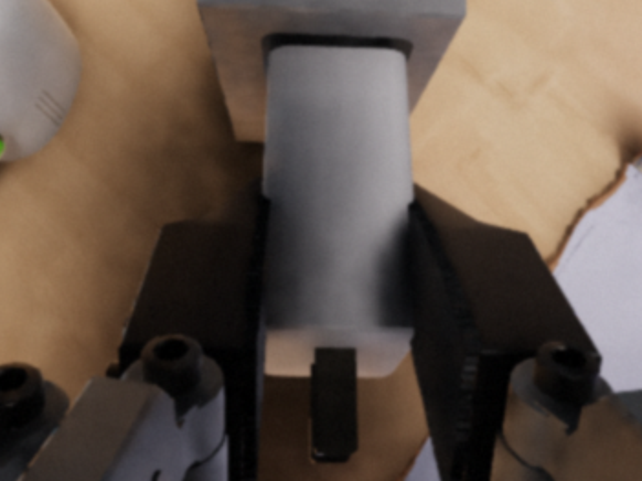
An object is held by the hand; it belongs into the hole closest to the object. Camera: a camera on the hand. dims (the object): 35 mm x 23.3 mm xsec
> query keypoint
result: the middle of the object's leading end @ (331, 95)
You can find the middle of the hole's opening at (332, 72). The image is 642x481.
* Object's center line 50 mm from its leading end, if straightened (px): (321, 379)

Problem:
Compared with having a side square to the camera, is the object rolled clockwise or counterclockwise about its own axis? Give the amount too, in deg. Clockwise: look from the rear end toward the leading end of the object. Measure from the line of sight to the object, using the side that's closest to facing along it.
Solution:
Clockwise, 4 degrees

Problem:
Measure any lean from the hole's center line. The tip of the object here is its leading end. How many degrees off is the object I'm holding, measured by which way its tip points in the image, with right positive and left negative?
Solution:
-2°

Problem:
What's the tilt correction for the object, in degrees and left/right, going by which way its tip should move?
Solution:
2° right
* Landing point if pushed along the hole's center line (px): (332, 74)

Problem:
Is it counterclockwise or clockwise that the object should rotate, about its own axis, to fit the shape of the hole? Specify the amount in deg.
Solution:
Counterclockwise, 1 degree
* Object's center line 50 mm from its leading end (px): (332, 375)

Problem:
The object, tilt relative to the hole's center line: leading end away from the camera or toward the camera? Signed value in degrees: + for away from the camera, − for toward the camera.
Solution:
+13
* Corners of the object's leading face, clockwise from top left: (268, 39), (409, 44), (381, 140), (268, 136)

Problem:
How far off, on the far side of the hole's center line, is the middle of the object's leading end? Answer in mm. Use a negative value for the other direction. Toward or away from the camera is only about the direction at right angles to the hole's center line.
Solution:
+1.0
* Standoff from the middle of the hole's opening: 4.2 mm
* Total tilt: 13 degrees
